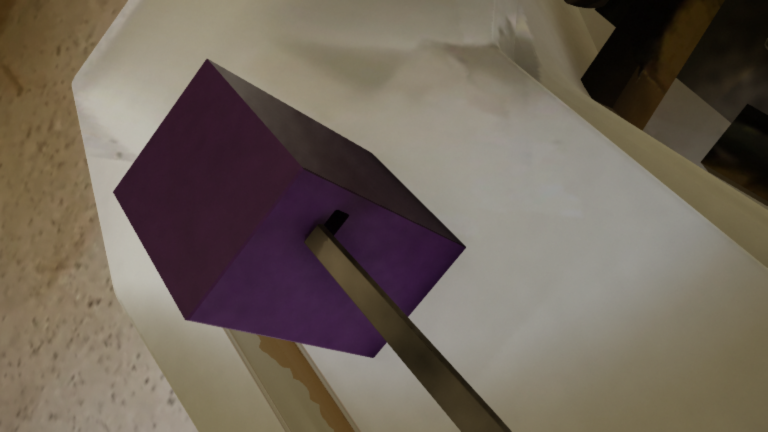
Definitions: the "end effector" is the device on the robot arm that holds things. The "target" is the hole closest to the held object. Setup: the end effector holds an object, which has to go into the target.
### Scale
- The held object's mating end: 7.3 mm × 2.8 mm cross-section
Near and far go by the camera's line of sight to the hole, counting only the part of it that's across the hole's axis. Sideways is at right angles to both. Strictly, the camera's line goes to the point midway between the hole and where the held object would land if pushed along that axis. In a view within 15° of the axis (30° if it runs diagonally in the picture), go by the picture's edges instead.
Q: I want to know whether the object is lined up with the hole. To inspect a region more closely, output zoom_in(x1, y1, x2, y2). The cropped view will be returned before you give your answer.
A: zoom_in(240, 190, 390, 340)
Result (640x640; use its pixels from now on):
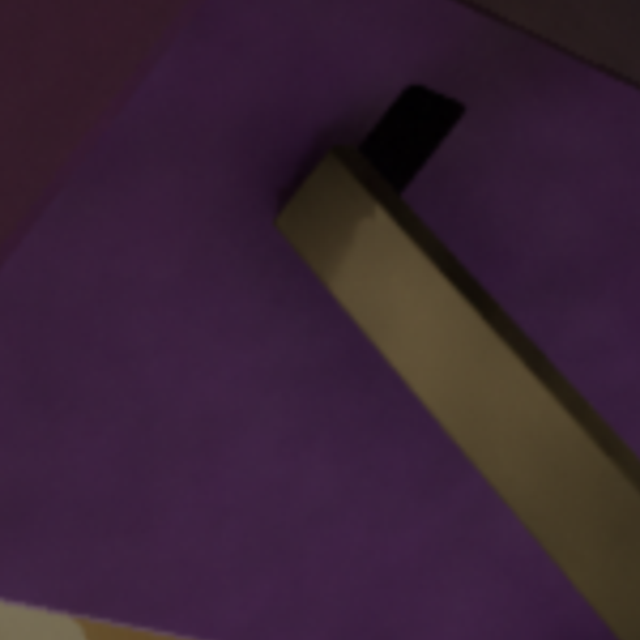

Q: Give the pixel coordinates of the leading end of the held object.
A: (313, 183)

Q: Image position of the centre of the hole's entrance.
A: (388, 160)

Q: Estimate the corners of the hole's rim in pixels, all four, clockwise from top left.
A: (410, 80), (470, 106), (366, 237), (305, 215)

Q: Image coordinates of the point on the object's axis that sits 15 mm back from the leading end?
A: (478, 374)

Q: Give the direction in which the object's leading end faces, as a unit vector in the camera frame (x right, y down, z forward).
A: [-0.64, -0.69, 0.35]

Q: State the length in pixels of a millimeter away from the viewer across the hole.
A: 11.0

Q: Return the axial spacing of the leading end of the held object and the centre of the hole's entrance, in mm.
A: 0.8

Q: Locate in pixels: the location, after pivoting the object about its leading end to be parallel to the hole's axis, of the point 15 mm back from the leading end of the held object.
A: (449, 351)

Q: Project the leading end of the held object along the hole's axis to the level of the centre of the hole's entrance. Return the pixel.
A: (306, 175)

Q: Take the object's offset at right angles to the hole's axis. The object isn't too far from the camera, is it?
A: No, it isn't.

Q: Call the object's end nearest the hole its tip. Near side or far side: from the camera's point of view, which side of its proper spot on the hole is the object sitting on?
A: Near side

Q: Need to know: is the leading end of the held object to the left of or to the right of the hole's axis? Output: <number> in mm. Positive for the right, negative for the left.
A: -4.1

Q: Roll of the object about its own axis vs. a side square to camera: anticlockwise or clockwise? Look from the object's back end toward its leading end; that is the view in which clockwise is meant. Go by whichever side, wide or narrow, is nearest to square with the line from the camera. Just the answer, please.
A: Anticlockwise

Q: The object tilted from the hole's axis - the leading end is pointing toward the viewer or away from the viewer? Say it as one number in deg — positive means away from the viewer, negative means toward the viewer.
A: -16.4

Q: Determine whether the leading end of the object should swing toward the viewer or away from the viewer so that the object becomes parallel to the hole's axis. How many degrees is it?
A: 16.4° away

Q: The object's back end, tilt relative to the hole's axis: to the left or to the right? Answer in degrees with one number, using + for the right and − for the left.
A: 1.4

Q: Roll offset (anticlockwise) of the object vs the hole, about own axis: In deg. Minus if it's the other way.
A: 7.3

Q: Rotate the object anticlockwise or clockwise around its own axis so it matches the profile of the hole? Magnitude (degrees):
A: 7.3° clockwise
